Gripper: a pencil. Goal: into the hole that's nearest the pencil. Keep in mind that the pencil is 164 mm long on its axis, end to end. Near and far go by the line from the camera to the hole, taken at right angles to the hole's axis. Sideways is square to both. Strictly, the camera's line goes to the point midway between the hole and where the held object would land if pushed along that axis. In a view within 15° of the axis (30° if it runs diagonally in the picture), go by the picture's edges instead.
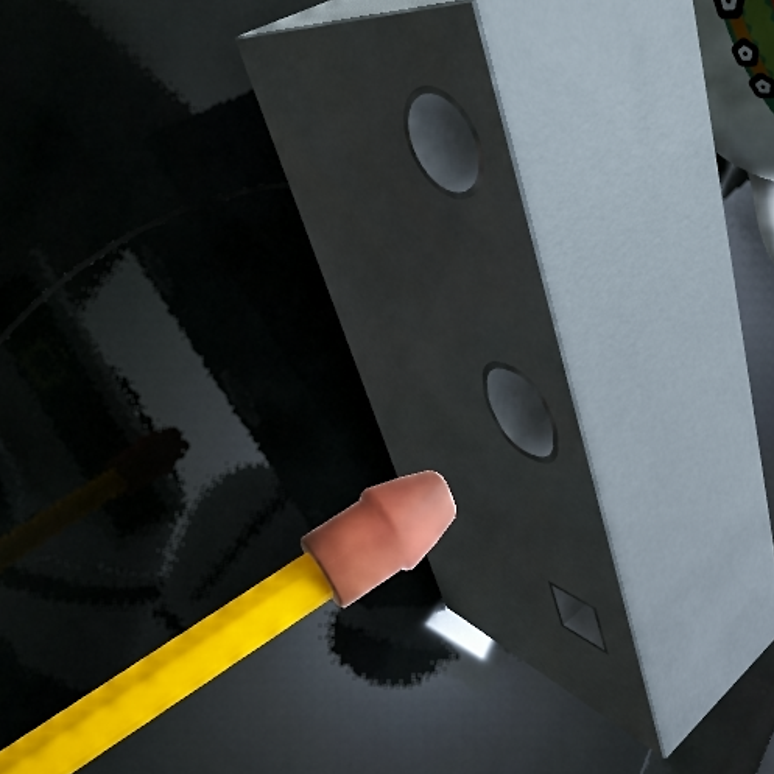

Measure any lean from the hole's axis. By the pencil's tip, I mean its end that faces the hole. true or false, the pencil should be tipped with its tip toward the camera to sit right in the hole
false

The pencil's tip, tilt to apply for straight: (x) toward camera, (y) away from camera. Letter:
y

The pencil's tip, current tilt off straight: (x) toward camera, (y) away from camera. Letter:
x

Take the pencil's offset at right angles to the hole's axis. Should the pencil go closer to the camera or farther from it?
Farther

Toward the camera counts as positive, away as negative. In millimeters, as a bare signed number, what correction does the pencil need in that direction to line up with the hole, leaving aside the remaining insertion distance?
-3

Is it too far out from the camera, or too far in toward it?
Too far in toward the camera, 3 mm.

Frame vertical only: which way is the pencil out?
Toward the bottom

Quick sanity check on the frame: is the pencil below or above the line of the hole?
Below

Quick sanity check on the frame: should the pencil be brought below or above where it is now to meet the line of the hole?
Above

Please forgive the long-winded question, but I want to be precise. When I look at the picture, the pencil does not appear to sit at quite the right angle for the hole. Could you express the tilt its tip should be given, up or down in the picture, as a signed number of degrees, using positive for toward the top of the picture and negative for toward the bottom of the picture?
+3°

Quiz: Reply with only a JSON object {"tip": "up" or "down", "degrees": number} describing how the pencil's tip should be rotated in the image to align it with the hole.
{"tip": "up", "degrees": 3}

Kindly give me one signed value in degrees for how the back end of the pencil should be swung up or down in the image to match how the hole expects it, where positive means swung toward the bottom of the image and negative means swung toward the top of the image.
+3°
